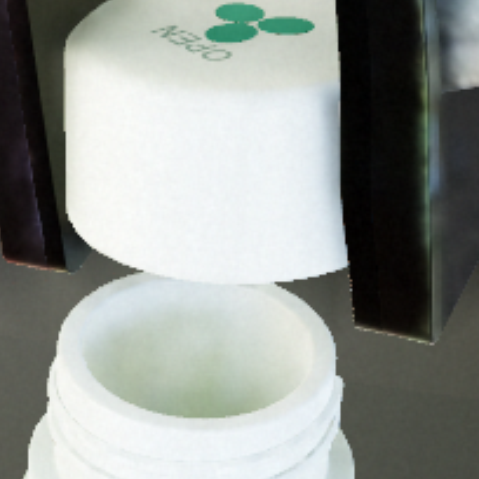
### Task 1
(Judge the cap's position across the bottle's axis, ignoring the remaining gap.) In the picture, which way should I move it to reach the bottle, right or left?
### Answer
left
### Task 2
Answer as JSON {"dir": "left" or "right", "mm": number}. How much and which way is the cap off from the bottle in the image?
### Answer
{"dir": "right", "mm": 2.8}
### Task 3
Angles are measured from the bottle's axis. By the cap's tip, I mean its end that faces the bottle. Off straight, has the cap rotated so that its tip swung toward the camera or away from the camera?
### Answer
Toward the camera
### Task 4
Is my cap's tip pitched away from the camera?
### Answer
No.
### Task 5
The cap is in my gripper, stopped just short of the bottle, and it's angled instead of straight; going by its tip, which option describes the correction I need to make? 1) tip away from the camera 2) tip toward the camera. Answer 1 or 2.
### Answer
1
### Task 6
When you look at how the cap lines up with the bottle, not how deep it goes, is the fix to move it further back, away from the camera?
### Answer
No
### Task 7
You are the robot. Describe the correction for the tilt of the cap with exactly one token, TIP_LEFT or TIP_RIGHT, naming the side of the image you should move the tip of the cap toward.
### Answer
TIP_LEFT
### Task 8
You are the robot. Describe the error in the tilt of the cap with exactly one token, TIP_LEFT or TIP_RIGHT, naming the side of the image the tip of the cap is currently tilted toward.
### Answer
TIP_RIGHT
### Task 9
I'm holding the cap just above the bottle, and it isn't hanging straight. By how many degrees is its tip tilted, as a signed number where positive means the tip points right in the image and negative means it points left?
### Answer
2°
